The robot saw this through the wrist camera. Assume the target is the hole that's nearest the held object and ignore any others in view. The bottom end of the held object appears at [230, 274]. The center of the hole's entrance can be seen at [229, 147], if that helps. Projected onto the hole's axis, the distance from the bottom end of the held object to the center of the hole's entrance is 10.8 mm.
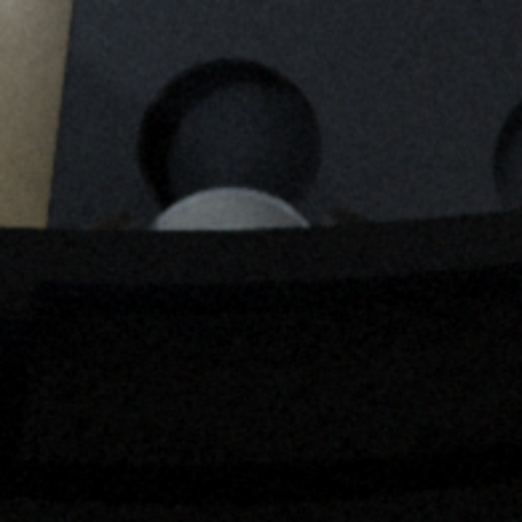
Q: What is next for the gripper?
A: Tilt the held object's back end 11° toward the top of the picture, pivoting on its leading end. Move the held object 22 mm toward the top of the picture. Then guide it straight in.
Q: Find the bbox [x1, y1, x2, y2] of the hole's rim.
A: [137, 58, 321, 237]
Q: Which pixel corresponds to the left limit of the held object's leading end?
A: [135, 273]
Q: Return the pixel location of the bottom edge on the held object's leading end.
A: [230, 357]
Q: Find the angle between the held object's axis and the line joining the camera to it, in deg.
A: 19°
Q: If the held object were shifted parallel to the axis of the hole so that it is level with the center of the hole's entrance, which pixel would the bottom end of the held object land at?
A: [230, 266]
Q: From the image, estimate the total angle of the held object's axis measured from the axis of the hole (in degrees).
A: 11°
